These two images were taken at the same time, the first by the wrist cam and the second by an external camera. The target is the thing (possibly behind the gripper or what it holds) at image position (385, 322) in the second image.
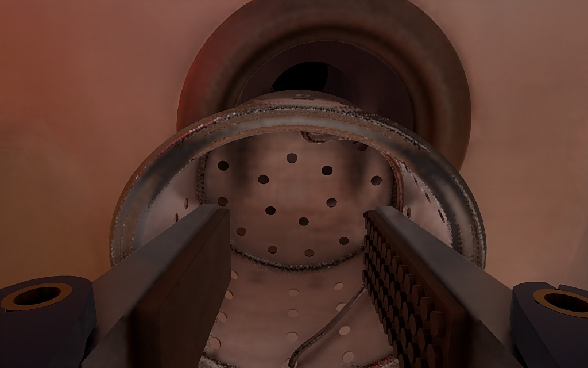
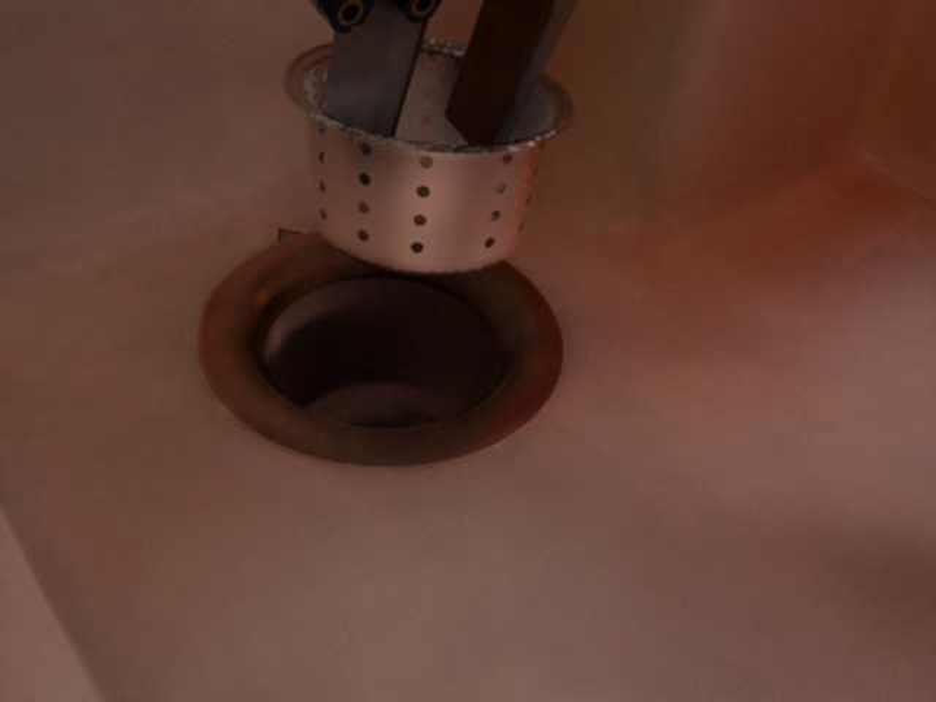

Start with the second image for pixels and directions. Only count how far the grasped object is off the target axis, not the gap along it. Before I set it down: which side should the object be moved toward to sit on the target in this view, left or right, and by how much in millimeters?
Left, 8 millimeters
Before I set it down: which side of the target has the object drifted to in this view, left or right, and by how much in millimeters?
Right, 8 millimeters
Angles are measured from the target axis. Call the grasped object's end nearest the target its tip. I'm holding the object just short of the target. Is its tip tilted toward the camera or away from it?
Toward the camera.
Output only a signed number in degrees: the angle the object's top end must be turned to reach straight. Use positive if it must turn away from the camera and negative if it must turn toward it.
-5
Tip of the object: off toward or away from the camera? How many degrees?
Toward, 5°
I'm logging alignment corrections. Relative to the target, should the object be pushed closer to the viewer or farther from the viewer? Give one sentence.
It should be pushed closer to the viewer.
